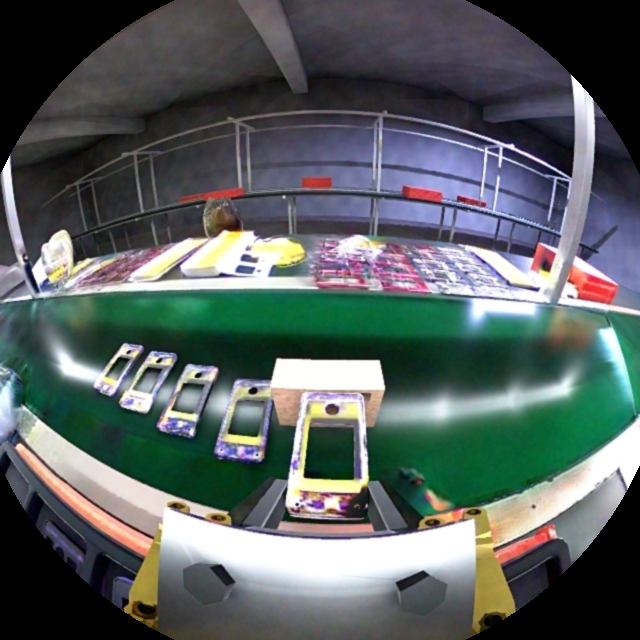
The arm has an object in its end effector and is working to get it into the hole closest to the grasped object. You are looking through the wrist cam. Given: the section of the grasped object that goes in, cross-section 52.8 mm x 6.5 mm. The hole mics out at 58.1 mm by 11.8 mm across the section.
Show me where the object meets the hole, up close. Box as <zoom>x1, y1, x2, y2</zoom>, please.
<zoom>190, 340, 430, 580</zoom>
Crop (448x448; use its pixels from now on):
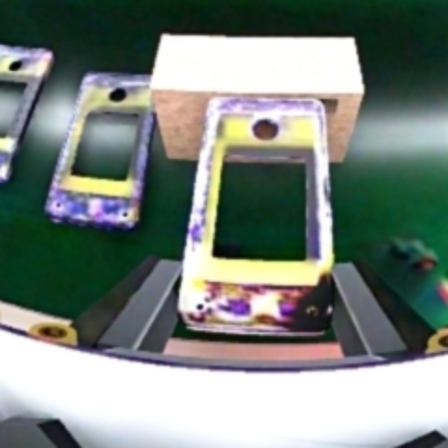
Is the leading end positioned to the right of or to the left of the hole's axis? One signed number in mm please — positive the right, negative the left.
-4.7
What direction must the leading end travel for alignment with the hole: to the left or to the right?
Right
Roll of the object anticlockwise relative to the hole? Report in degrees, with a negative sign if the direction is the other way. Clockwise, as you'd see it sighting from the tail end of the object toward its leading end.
1.0
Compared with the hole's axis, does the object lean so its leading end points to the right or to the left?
Right
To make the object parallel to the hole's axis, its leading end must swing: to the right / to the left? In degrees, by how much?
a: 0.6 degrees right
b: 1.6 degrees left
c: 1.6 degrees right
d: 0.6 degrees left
b
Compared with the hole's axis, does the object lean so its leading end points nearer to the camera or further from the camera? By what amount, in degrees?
Further, 0.5 degrees
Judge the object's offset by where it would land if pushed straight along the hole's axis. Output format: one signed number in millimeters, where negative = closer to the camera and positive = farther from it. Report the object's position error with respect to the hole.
-5.5
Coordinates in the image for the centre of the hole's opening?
[276, 106]
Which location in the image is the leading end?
[266, 102]
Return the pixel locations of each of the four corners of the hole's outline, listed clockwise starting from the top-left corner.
[214, 97], [338, 98], [335, 113], [215, 112]
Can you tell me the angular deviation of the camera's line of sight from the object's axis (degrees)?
51.8 degrees
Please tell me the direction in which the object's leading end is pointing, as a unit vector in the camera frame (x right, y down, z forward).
[0.07, -0.56, 0.83]
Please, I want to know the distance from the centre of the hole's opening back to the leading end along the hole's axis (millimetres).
1.6 mm
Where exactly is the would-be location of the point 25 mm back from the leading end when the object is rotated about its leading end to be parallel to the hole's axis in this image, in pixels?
[265, 147]
